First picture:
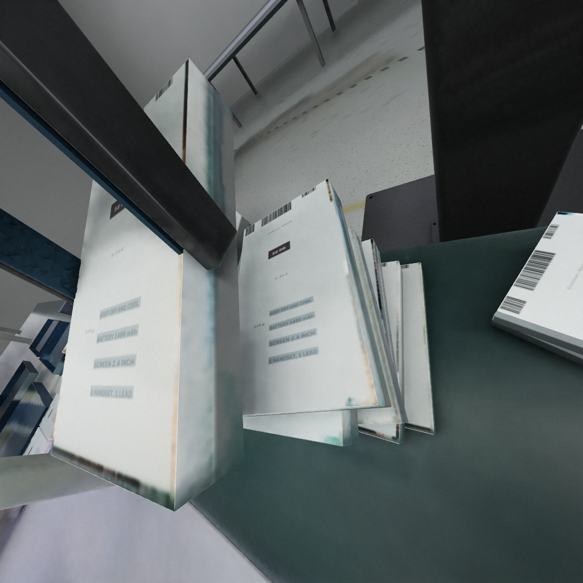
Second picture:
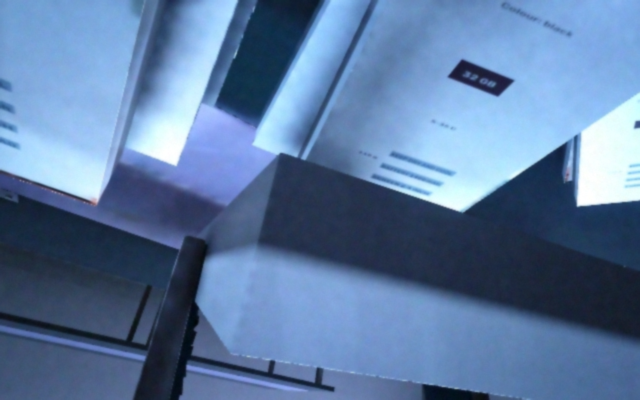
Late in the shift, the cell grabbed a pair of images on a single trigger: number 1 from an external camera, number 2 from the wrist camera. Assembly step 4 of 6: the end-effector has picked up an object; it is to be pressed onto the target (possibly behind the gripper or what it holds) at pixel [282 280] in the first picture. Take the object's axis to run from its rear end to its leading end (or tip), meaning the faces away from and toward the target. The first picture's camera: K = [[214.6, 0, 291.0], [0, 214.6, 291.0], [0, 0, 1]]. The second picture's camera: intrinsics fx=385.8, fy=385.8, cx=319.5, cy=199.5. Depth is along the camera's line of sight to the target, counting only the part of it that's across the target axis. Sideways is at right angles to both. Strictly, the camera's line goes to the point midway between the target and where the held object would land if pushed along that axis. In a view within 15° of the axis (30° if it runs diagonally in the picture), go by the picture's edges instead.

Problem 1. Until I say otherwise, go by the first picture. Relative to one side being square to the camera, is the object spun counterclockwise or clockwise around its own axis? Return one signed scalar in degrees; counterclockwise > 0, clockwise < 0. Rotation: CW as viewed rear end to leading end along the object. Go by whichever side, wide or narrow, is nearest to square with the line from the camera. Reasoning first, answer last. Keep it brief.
Across its leading end, its midline runs from [166, 443] to [178, 153]
Square to the camera, that would run from [133, 423] to [211, 134]
So it's rolled about 22° counterclockwise
=> 22

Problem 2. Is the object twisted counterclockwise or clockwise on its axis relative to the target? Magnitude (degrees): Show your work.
Across its leading end, its midline runs from [166, 443] to [178, 153]
Matched to the target, that would run from [179, 445] to [170, 160]
So it's rolled about 7° clockwise
=> clockwise, 7°

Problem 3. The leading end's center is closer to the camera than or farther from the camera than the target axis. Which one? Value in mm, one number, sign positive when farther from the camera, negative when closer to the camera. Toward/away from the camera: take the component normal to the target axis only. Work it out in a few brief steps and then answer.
The first picture: leading end at [173, 274], target at [282, 280]
The second picture: leading end at [341, 251], target at [440, 133]
Let g be the gap along the axis, d the offset away from the first picture's camera, and s the offset downward in the first picture
s ≈ 30.7 mm
In the first picture it looks 45.6 mm out along the axis: 0.73 g + 0.67 d - 0.1 s = 45.6
In the second picture it looks 37.5 mm out along the axis: 0.76 g - 0.63 d + 0.16 s = 37.5
Solving: g = 54.2 mm, d = 13.6 mm
=> 13.6

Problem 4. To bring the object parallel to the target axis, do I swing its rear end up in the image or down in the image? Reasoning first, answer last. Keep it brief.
Leading end at [173, 274]
20 mm back along its center line: [129, 263]
If it were straight, that would be at [131, 252]
The difference has a component of 9.3 px down in the image
At about 2.33 px/mm, that's 9.3 / 2.33 = 4.0 mm
Its rear end leans asin(4.0 / 20) = 12° that way, so its leading end points up in the image
=> up

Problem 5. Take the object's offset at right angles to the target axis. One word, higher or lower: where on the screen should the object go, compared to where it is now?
higher

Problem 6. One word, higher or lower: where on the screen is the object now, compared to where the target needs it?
lower

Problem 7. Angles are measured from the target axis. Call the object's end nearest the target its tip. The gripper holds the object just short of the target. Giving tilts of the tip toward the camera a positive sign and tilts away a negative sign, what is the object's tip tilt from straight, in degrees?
-12°

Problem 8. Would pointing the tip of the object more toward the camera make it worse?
No
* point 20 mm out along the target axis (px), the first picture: [263, 264]
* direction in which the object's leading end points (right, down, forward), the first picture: [0.50, 0.16, 0.85]
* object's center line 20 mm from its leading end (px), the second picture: [330, 311]
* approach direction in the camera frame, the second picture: [0.14, -0.85, 0.50]
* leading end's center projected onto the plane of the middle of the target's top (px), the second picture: [356, 130]
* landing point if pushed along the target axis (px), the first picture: [247, 311]
